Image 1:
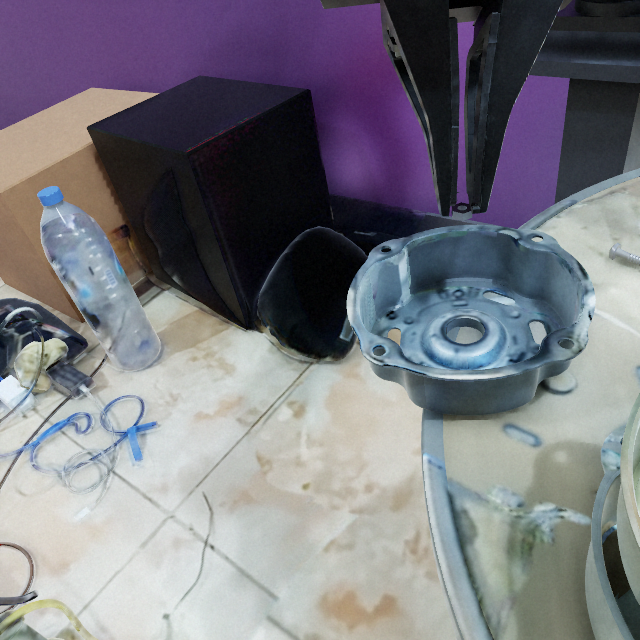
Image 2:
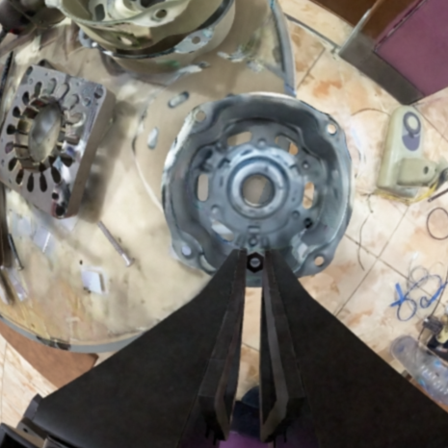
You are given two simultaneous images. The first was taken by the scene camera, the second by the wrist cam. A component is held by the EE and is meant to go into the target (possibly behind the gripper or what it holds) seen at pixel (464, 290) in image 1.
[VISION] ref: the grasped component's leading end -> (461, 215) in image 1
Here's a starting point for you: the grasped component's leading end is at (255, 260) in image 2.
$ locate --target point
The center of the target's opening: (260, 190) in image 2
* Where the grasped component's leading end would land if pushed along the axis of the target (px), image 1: (461, 249)

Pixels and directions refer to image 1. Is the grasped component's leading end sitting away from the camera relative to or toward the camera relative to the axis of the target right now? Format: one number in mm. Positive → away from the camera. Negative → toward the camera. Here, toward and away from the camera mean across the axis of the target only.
26.5
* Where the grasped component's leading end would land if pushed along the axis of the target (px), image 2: (253, 249)
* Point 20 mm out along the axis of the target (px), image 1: (464, 245)
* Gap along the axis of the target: 16.2 mm

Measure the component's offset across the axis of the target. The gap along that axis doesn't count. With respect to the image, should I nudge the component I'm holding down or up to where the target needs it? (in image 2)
up

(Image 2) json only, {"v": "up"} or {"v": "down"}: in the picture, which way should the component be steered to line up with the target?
{"v": "up"}
